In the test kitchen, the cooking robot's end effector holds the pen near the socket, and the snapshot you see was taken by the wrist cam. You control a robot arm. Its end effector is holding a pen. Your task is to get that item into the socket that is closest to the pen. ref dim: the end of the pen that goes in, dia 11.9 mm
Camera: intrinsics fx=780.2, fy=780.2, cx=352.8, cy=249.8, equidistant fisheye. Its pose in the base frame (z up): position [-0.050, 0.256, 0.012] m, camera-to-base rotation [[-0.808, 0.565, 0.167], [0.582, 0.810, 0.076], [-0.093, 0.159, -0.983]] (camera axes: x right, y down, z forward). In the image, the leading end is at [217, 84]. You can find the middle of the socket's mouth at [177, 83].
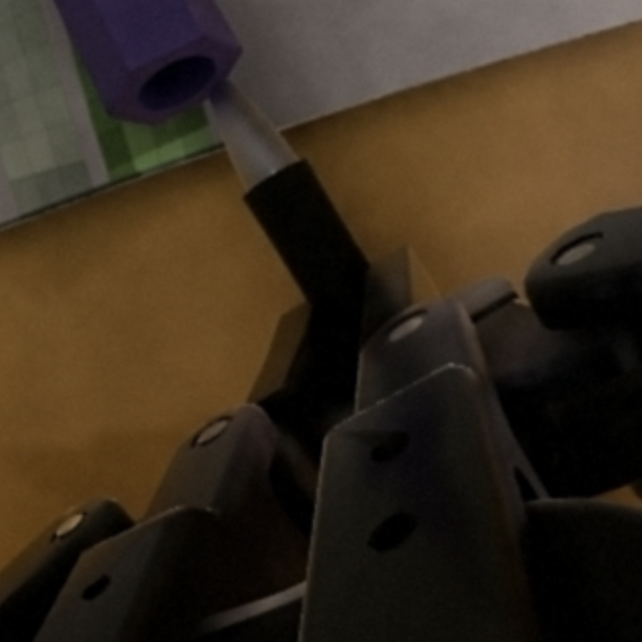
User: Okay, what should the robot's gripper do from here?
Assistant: Tilt the pen's tail end 14° toward the camera, pivoting on its leading end. Shift the pen 5.4 mm left and 4.5 mm toward the camera. Then push it straight in.
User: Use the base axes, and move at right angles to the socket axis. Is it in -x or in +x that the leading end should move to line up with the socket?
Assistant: +x
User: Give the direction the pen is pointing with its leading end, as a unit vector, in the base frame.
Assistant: [-0.07, -1.00, -0.04]
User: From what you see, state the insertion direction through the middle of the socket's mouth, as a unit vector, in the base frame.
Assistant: [-0.04, -0.96, -0.28]
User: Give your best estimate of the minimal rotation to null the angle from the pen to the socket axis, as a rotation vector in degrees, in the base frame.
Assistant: [14, -1, 1]
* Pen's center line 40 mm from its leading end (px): [353, 306]
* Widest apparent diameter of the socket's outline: 87 px
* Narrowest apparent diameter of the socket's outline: 40 px
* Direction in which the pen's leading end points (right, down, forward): [-0.52, -0.85, -0.05]
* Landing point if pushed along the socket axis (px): [214, 78]
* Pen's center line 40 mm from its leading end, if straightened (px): [347, 309]
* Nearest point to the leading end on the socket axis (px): [180, 90]
